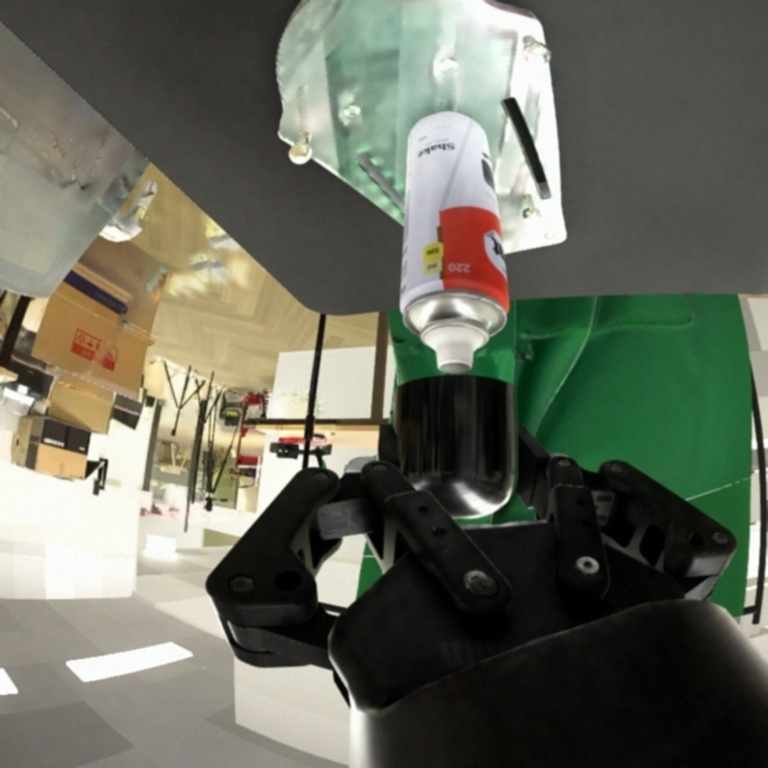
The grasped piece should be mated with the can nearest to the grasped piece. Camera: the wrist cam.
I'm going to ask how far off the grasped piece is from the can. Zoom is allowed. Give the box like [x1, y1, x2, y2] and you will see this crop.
[360, 320, 590, 550]
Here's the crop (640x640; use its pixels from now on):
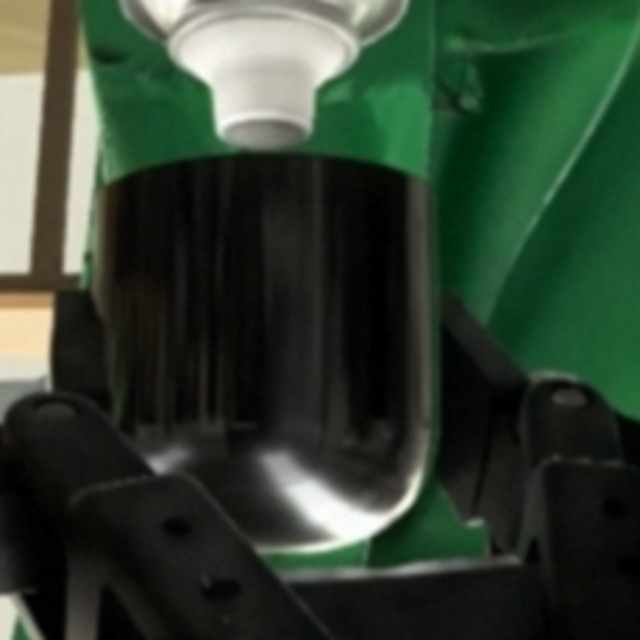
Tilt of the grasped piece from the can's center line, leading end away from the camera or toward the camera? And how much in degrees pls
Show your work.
If it were straight, the grasped piece would be seen about 74° from end-on
It's seen about 74° from end-on
Its rear end leans 74 - 74 = 0°
=> 0°
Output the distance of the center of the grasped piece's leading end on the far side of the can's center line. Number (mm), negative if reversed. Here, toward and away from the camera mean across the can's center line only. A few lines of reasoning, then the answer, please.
Leading end at [265, 205], can at [263, 135]
Gap along the axis ≈ 12.7 mm
Pushed straight on, it lands at [266, 129]
Its miss has a component of 6.1 px toward the camera
Scale that way ≈ 2.16 px/mm
Offset = 6.1 / 2.16 = 2.8 mm
=> -2.8
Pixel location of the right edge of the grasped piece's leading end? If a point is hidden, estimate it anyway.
[434, 204]
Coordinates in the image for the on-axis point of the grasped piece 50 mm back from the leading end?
[261, 531]
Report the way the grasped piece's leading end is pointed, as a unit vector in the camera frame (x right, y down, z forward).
[0.04, -0.96, 0.29]
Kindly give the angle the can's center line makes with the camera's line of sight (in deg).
70°
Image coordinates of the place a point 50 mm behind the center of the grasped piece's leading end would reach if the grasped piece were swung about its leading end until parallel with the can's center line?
[255, 531]
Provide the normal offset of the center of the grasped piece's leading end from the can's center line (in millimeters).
2.9 mm
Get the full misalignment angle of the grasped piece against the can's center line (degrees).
1°
